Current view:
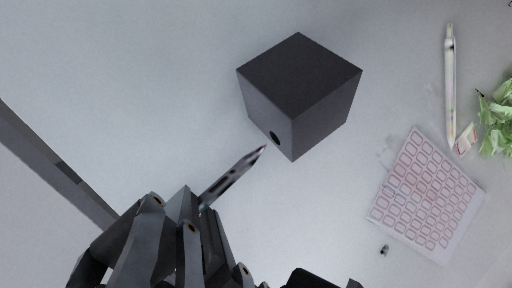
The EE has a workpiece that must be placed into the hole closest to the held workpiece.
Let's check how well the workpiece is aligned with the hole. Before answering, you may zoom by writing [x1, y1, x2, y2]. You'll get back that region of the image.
[220, 90, 320, 190]
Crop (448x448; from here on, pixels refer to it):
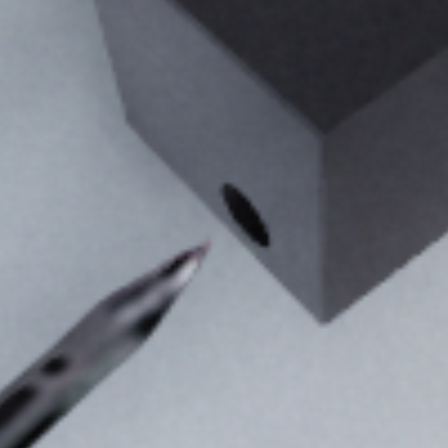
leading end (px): [210, 242]
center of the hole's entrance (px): [245, 215]
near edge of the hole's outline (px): [255, 208]
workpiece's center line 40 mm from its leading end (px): [21, 411]
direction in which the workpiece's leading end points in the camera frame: [0.75, -0.67, 0.03]
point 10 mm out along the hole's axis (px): [196, 250]
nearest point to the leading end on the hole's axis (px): [209, 241]
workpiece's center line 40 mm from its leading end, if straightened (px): [0, 392]
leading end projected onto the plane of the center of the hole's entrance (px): [246, 217]
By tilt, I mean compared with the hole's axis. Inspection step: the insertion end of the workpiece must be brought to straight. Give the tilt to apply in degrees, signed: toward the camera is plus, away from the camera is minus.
-11°
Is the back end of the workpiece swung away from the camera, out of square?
Yes
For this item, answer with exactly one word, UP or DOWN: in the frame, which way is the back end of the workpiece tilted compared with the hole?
DOWN
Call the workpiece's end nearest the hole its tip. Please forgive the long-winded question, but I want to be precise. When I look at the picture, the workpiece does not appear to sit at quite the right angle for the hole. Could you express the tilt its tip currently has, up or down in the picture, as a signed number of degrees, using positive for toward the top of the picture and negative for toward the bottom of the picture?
+6°
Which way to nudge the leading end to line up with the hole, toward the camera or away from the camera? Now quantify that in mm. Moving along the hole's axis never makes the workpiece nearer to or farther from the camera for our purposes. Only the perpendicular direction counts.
Can't tell exactly from this view: probably between 3.0 mm toward and 8.0 mm away. A closer look or another angle would help.
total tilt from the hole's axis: 12 deg
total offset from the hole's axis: 0.3 mm
